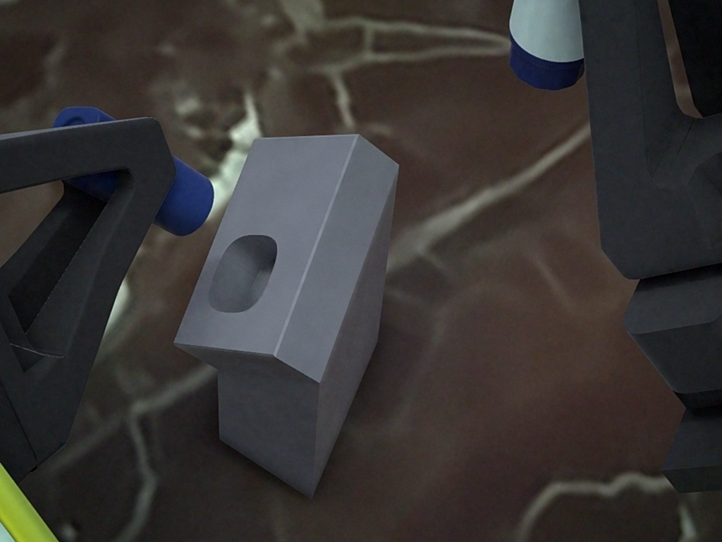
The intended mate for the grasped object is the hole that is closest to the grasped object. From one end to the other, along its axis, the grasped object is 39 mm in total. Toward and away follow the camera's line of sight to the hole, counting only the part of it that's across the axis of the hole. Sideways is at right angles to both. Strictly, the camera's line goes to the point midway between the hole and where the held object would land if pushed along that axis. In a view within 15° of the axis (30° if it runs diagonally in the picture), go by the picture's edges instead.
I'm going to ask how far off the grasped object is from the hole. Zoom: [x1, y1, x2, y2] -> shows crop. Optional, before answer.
[100, 90, 360, 350]
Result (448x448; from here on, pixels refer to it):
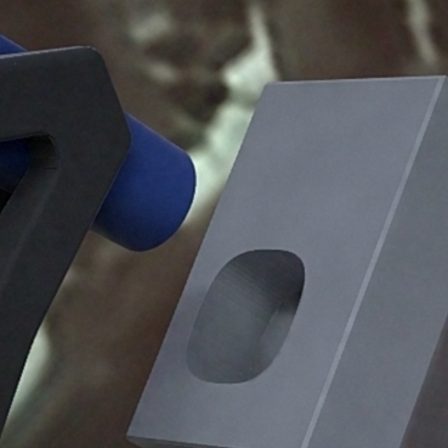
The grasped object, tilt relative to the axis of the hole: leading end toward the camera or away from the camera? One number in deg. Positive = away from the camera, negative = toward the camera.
+6
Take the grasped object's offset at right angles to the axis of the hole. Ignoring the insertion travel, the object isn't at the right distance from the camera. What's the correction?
Move it farther from the camera.
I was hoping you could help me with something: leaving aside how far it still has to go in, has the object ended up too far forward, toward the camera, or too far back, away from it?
forward
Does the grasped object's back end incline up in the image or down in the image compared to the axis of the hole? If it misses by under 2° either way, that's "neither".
Down
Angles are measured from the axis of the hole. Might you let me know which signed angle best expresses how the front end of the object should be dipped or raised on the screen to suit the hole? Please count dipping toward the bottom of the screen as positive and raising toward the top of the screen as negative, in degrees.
+3°
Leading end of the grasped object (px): [154, 199]
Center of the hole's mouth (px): [245, 315]
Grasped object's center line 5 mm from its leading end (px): [130, 185]
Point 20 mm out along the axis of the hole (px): [147, 254]
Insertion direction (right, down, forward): [0.63, 0.43, 0.65]
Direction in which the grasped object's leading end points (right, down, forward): [0.60, 0.34, 0.73]
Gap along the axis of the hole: 24.9 mm
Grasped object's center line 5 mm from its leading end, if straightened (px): [129, 182]
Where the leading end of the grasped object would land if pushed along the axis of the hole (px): [276, 278]
